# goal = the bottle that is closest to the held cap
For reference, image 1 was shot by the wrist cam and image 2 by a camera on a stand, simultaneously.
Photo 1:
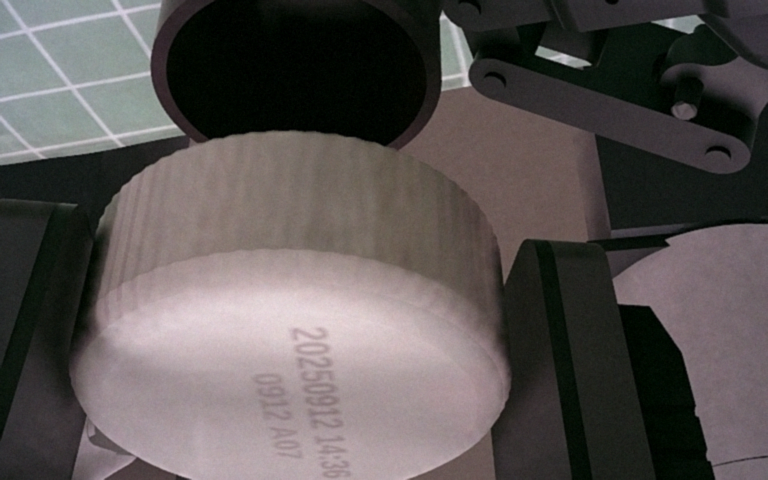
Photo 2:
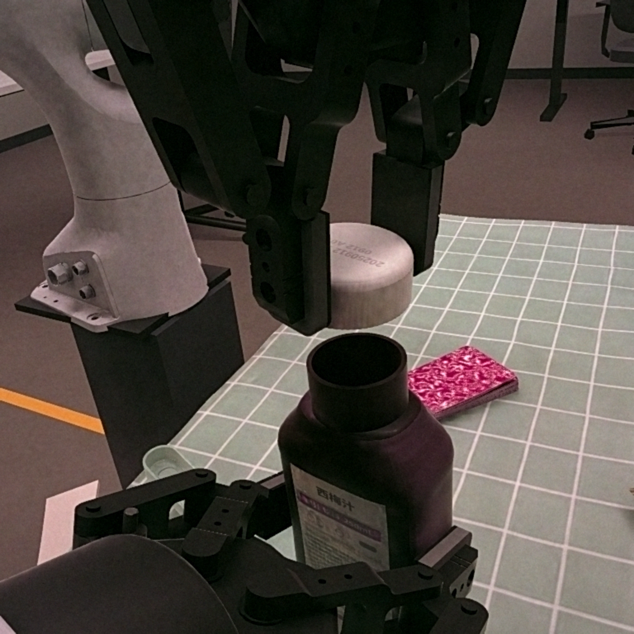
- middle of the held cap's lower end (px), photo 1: (300, 273)
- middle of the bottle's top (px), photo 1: (297, 88)
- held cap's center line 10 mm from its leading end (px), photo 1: (296, 355)
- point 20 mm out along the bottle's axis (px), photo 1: (287, 225)
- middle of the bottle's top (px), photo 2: (356, 358)
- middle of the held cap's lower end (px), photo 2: (346, 293)
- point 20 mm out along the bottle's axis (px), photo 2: (352, 307)
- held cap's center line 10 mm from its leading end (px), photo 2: (347, 266)
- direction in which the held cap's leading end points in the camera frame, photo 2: [0.02, 0.83, 0.56]
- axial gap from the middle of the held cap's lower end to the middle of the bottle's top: 26 mm
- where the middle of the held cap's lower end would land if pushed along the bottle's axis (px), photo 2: (352, 360)
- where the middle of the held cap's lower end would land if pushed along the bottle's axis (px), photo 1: (312, 91)

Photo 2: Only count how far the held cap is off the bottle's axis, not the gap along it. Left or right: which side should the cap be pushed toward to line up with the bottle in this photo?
right

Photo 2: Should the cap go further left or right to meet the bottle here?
right

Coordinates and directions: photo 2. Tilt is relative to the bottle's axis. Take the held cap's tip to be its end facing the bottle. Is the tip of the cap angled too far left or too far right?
Too far left

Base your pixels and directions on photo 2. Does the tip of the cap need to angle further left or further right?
Further right

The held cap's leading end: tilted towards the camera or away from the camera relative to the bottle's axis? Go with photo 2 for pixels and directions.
away

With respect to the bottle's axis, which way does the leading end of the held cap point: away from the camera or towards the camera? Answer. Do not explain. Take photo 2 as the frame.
away

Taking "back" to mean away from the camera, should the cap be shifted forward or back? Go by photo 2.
back

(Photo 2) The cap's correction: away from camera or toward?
Away from the camera.
